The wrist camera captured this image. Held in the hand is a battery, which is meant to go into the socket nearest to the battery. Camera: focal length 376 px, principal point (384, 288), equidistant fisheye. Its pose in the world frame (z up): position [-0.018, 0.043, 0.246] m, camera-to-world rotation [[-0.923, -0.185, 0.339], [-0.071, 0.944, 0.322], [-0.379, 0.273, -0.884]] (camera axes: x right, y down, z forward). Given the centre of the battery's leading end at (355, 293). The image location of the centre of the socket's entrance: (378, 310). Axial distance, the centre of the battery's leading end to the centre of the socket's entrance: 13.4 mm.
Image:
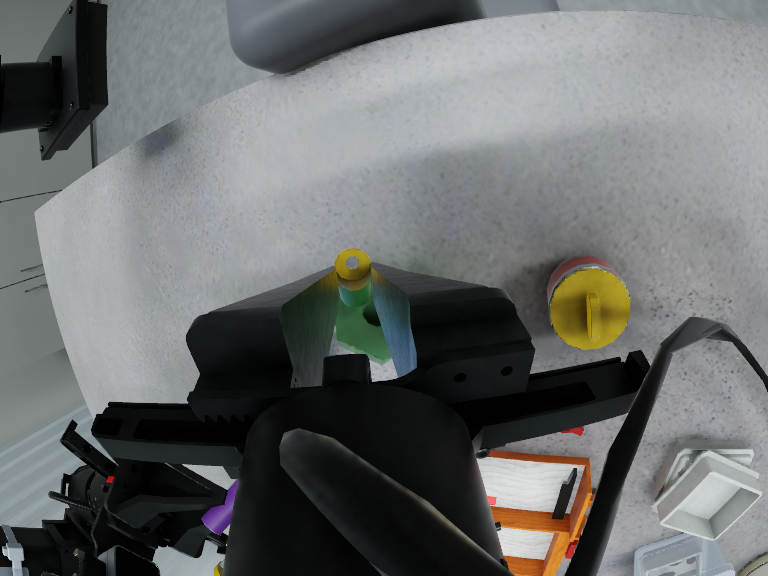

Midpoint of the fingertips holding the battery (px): (353, 270)
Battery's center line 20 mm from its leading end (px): (354, 281)
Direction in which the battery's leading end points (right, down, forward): [-0.05, 0.32, 0.95]
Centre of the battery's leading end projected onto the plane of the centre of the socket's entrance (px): (355, 300)
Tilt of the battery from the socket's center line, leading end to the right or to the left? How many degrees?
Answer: 0°
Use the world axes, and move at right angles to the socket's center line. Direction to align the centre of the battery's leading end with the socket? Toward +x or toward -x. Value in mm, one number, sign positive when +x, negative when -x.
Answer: -14.0
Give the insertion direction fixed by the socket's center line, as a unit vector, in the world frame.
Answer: [0.31, 0.60, -0.74]
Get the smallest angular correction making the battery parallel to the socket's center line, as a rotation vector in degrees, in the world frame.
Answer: [-1, 0, 0]
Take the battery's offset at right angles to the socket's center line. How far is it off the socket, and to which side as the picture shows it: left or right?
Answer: 13.8 mm to the left
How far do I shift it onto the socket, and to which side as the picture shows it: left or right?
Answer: 13.8 mm to the right
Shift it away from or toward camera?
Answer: Toward
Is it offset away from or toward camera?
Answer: Away
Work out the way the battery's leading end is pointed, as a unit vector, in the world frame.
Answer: [0.30, 0.61, -0.73]
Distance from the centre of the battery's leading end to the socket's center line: 14.8 mm
